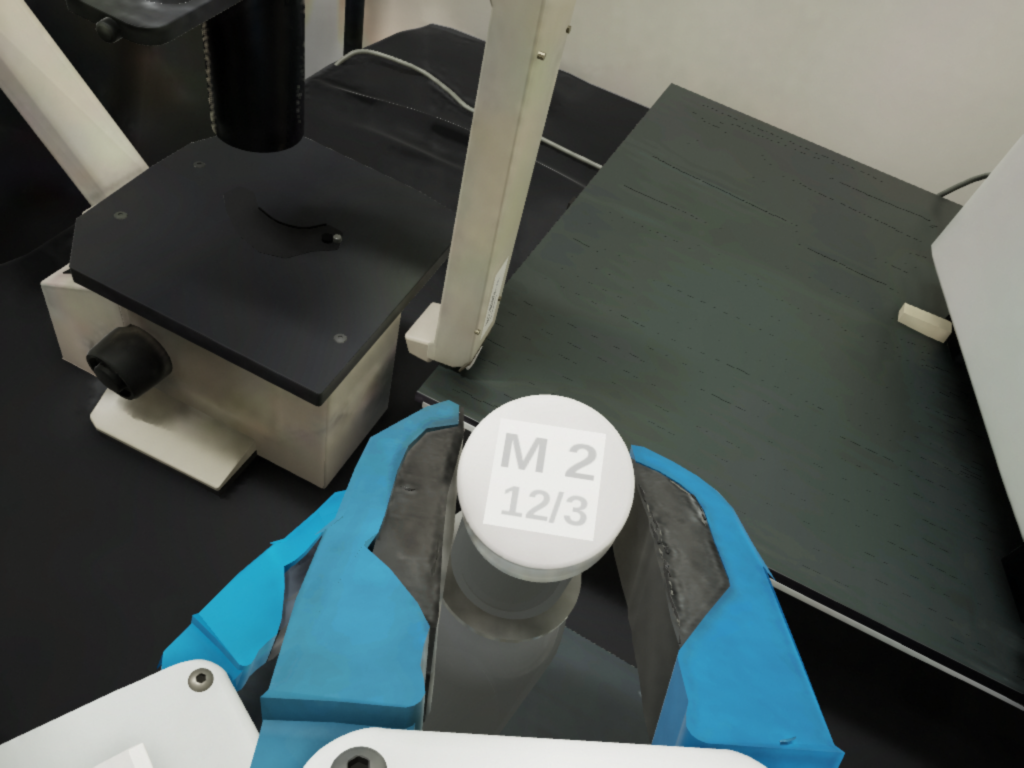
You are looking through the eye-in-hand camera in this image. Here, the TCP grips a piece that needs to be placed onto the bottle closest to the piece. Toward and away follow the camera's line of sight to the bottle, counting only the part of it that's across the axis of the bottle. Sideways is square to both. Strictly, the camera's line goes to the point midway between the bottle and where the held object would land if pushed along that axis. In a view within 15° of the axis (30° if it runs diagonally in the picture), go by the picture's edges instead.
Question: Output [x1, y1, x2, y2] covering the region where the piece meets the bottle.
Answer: [410, 380, 700, 670]
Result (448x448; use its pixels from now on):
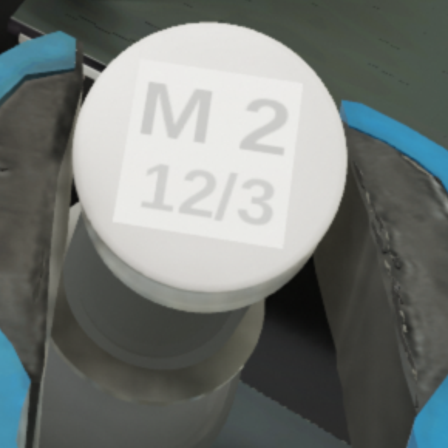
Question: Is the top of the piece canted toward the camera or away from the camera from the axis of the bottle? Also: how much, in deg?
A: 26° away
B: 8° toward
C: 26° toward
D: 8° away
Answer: C
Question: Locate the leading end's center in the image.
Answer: (204, 183)
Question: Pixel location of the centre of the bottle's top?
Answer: (185, 216)
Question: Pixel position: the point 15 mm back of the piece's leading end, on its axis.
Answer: (207, 166)
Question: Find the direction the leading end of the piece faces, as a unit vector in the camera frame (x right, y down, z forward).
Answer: [0.01, 0.32, 0.95]
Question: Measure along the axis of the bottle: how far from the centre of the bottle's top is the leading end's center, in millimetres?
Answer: 11.2 mm
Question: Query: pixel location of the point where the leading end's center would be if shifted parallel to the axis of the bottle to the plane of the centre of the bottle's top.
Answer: (188, 217)
